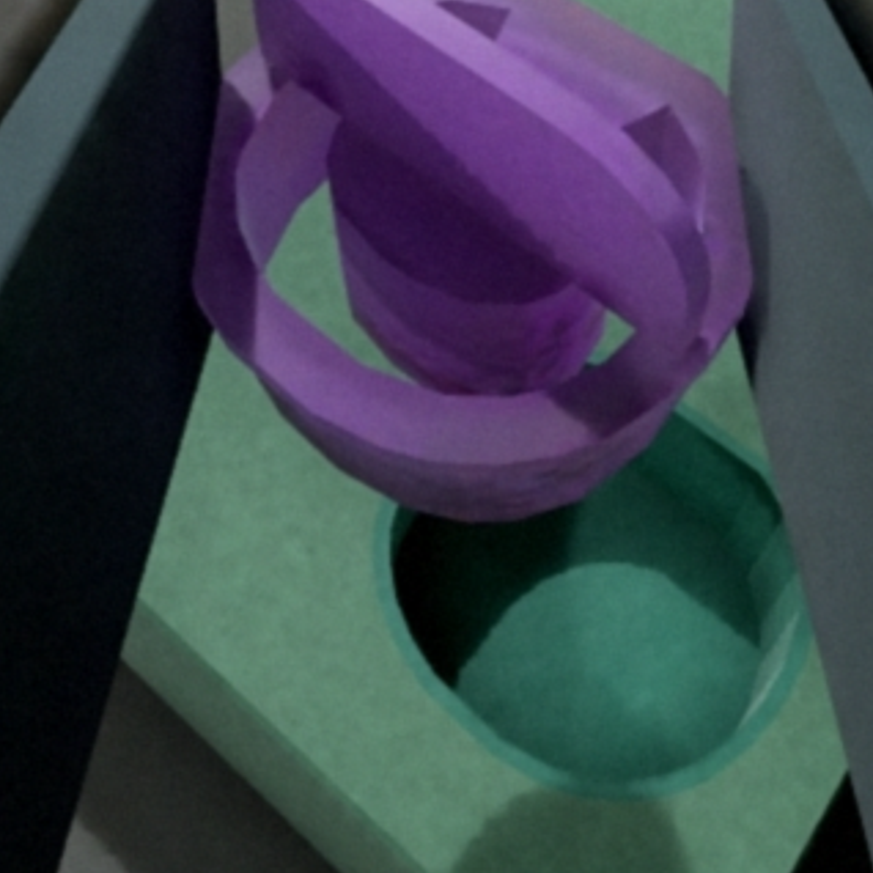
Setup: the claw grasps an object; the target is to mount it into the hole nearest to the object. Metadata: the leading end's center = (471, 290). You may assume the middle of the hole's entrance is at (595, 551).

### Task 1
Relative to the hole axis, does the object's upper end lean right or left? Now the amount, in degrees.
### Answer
Left, 4°

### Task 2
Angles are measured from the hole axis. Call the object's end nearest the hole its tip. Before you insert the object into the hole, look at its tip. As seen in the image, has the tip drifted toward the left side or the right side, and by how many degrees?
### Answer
The right side, 4 degrees

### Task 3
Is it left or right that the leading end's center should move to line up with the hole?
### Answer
Right

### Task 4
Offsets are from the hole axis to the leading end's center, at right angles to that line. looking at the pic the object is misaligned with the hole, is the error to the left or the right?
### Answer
to the left

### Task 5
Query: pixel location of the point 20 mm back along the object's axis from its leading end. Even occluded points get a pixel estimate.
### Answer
(467, 77)

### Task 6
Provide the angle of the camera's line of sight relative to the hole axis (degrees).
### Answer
21°

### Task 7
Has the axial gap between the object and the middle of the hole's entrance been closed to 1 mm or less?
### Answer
No

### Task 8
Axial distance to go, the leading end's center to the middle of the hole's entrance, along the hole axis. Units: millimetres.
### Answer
36 mm

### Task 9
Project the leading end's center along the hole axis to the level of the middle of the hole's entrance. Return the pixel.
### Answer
(439, 527)

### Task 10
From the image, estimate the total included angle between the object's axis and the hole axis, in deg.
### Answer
4°
